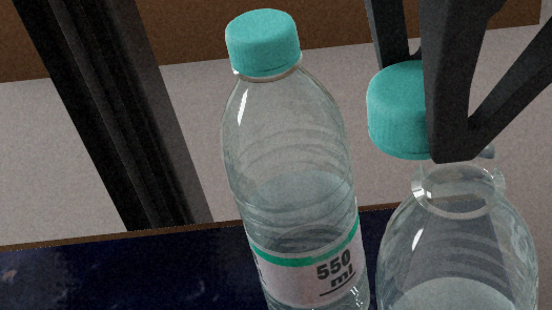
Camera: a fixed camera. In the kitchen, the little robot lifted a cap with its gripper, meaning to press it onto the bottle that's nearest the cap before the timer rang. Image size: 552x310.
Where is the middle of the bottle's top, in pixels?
[457, 182]
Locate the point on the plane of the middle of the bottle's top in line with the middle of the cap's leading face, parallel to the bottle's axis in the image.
[419, 181]
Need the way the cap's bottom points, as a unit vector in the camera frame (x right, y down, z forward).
[0.07, 0.74, 0.67]
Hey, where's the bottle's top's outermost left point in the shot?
[410, 182]
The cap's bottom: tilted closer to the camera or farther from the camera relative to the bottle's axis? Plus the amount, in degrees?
Farther, 0.4°
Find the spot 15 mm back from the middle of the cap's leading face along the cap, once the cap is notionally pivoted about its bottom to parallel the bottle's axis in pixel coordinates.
[415, 89]
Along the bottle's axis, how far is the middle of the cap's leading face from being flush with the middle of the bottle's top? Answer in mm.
24 mm
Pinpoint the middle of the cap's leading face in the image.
[417, 127]
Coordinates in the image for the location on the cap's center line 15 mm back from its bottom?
[416, 89]
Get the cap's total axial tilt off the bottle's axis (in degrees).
0.8°
